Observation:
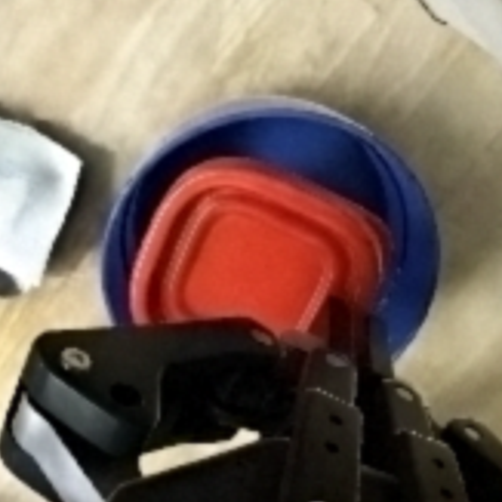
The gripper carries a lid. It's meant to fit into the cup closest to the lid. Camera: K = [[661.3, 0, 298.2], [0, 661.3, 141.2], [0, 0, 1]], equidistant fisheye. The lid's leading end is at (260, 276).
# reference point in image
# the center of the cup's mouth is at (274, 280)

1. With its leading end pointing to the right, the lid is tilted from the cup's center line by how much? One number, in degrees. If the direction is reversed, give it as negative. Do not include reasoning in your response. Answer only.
+10.3
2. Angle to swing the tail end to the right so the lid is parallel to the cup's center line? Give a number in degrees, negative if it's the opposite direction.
+10.3
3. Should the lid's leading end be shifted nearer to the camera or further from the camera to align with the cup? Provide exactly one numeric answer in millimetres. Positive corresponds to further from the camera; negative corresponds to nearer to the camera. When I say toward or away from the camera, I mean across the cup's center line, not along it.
+6.0
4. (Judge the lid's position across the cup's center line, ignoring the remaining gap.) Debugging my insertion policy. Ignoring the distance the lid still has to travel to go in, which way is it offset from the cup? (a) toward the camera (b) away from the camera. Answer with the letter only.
a
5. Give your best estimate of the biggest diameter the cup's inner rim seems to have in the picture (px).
328
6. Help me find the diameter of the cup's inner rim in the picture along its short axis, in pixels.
291
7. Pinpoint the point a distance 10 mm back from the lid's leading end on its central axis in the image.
(256, 289)
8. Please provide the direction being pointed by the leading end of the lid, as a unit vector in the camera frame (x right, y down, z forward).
[0.06, -0.18, 0.98]
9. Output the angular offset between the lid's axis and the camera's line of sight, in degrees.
23.2
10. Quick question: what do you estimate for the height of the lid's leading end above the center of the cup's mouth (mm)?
7.6
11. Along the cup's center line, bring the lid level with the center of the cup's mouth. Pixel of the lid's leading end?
(258, 265)
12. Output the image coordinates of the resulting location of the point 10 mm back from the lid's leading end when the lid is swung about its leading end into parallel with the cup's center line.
(263, 292)
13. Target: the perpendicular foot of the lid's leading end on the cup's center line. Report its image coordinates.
(277, 291)
